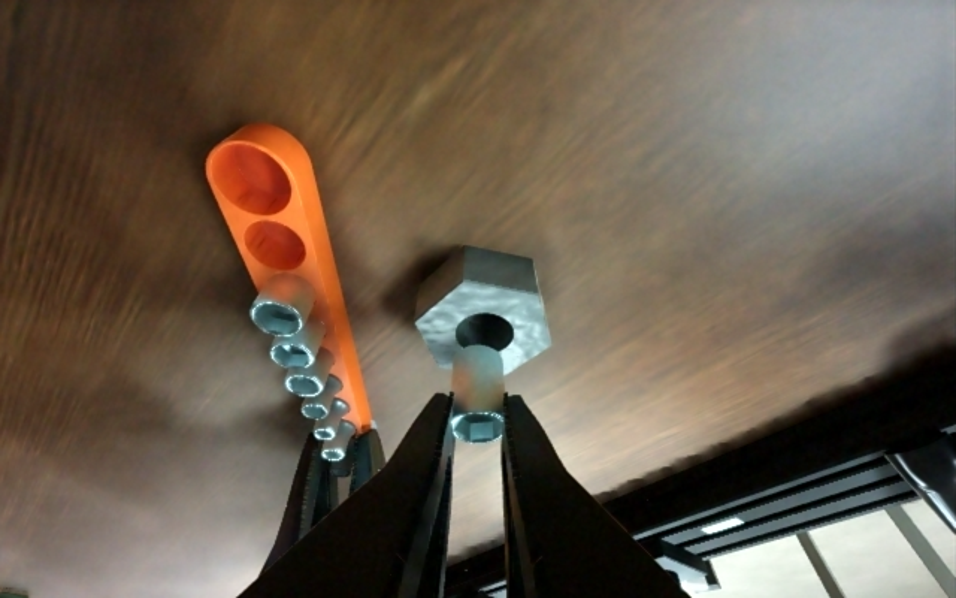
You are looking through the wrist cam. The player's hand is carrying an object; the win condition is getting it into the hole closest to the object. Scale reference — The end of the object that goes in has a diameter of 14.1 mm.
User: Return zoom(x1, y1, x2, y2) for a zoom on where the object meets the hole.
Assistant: zoom(390, 290, 570, 470)
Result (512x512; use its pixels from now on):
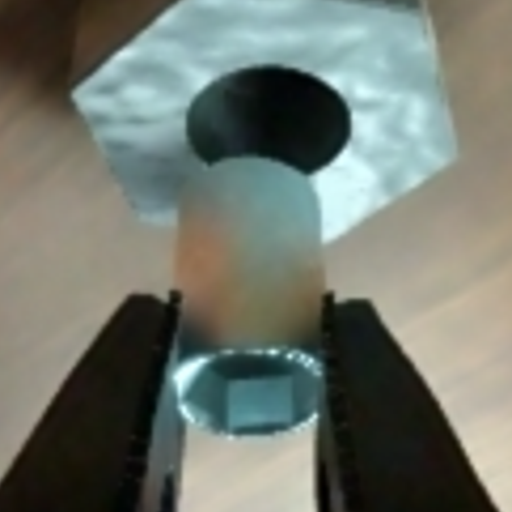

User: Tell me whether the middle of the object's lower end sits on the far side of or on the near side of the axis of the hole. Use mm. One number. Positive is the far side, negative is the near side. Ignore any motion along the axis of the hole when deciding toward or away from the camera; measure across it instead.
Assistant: 6

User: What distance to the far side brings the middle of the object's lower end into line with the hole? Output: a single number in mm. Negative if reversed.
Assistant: -6

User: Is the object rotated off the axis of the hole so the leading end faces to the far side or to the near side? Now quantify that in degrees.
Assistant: 1 deg to the far side

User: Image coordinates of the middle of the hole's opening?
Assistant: (268, 127)

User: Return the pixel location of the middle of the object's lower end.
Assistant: (249, 204)

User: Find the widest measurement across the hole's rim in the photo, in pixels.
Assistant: 167

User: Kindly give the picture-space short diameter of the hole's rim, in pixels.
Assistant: 118

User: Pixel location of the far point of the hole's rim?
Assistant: (268, 184)

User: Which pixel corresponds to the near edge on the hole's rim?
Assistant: (268, 64)

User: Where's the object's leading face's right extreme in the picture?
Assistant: (320, 203)

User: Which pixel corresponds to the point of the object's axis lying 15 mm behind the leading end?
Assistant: (248, 334)

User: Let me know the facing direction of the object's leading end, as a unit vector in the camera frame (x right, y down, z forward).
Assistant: [0.00, -0.63, 0.78]

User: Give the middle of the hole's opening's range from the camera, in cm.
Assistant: 11.3 cm

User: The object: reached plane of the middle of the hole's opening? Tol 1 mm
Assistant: no

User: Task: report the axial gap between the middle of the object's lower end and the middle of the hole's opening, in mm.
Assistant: 5

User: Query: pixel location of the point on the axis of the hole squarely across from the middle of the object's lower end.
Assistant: (269, 163)

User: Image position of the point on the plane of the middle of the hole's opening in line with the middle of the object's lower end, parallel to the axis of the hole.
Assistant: (248, 168)

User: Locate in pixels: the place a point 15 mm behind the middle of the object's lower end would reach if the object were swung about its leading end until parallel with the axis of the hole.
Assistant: (249, 336)
